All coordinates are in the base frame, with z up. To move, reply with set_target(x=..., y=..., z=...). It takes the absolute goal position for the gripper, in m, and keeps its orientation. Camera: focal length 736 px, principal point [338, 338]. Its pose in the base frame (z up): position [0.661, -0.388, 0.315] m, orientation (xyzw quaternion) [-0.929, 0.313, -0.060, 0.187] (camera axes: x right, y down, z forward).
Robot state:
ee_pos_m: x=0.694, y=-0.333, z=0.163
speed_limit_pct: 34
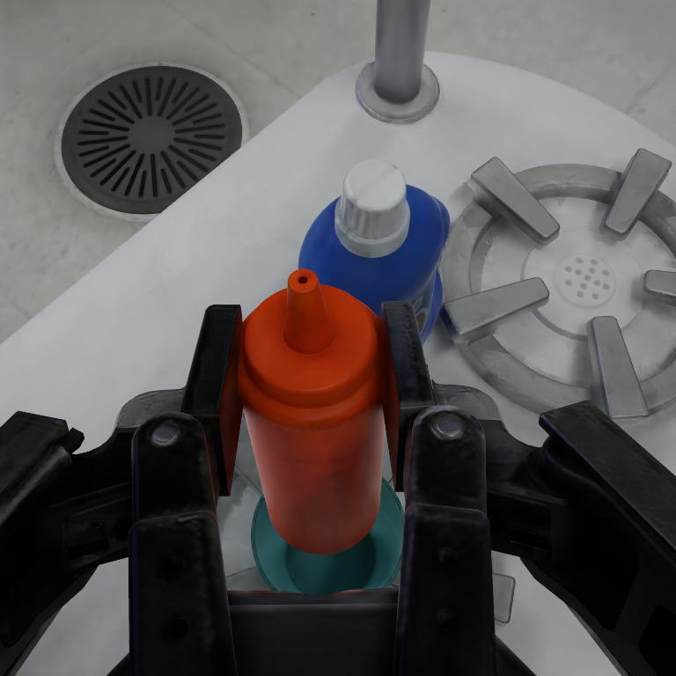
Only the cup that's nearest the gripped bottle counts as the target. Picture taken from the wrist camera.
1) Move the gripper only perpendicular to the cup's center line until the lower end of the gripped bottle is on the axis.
set_target(x=0.690, y=-0.341, z=0.163)
